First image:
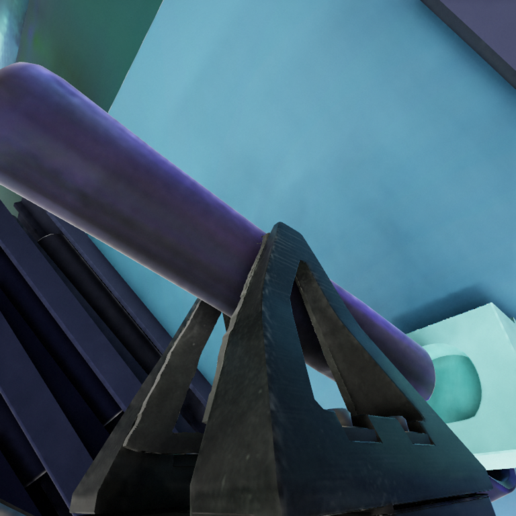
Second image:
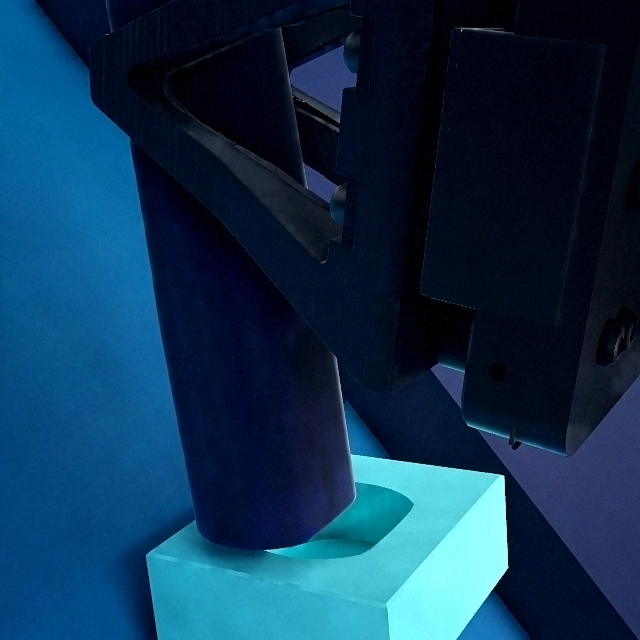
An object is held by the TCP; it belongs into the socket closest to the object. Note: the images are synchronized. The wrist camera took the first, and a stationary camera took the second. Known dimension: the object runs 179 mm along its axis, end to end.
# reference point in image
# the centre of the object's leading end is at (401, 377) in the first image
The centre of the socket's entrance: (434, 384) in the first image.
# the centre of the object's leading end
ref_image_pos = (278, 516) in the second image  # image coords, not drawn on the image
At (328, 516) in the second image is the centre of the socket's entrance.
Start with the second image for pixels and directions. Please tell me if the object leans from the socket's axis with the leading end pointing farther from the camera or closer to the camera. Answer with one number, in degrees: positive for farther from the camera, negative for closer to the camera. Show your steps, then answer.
Leading end at (278, 516)
50 mm back along its center line: (239, 284)
If it were straight, that would be at (253, 284)
The difference has a component of 2.0 px farther from the camera
At about 1.04 px/mm, that's 2.0 / 1.04 = 1.9 mm
Its back end leans asin(1.9 / 50) = 2° that way, so its leading end points closer to the camera
Answer: -2
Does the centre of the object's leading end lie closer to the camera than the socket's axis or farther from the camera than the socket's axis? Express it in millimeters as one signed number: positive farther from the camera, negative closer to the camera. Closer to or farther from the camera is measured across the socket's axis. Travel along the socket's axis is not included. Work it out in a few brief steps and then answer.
The second image: leading end at (278, 516), socket at (328, 516)
The first image: leading end at (401, 377), socket at (434, 384)
Let g be the gap along the axis, d the offset away from the second image's camera, and s the offset to the right in the second image
s ≈ -10.6 mm
In the second image it looks 1.1 mm out along the axis: 0.9 g + 0.43 d + 0.01 s = 1.1
In the first image it looks 4.6 mm across the axis (down is positive): -0.98 d + 0.22 s = 4.6
Solving: g = 4.7 mm, d = -7.1 mm
Answer: -7.1
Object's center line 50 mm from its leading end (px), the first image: (329, 329)
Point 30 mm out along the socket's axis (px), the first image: (394, 361)
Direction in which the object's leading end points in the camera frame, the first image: [0.76, 0.53, 0.38]
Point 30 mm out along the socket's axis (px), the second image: (316, 386)
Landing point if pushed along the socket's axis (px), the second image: (280, 536)
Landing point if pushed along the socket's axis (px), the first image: (407, 380)
